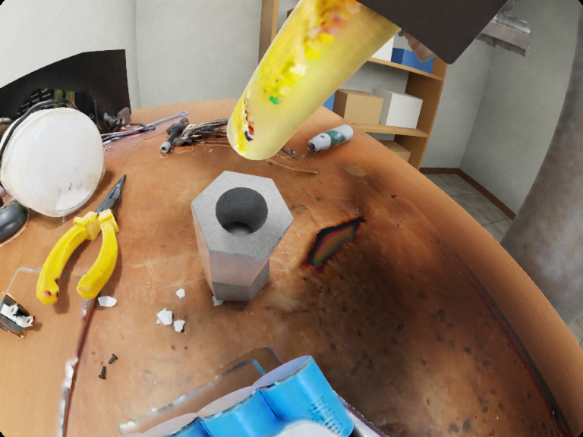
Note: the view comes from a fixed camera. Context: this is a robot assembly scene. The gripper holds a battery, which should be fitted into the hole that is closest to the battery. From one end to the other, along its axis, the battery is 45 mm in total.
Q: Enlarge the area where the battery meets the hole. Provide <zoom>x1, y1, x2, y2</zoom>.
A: <zoom>120, 0, 480, 360</zoom>
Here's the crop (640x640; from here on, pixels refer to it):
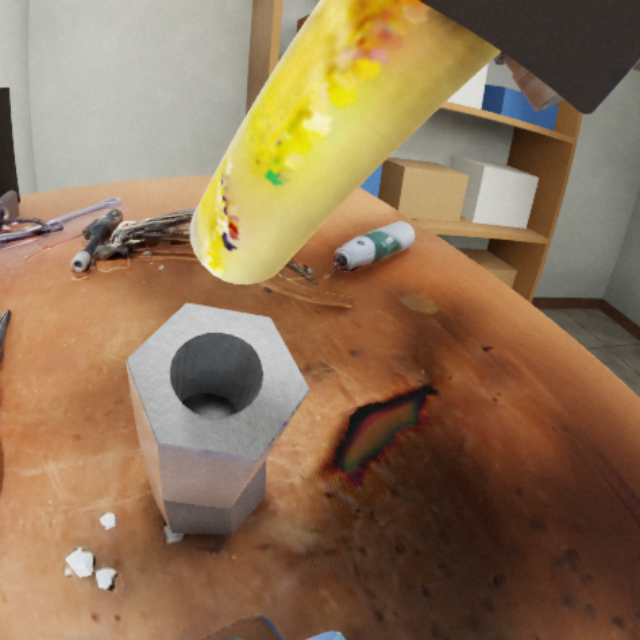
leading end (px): (240,241)
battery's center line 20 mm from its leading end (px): (318,135)
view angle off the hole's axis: 30°
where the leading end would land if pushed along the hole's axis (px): (212,368)
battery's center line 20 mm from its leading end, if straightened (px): (277,106)
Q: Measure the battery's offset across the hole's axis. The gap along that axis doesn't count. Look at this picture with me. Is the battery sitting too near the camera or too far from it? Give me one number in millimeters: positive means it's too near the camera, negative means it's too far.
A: -1 mm
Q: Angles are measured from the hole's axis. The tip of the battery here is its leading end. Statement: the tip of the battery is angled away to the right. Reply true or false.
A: false
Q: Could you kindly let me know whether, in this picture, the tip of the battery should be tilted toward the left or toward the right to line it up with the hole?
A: The tip should be tilted toward the right.
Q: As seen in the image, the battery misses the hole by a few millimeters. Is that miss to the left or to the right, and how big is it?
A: To the left, 1 mm
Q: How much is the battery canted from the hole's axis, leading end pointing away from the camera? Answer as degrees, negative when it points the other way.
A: 8
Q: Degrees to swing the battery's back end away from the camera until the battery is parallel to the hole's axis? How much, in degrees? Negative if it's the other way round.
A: 8
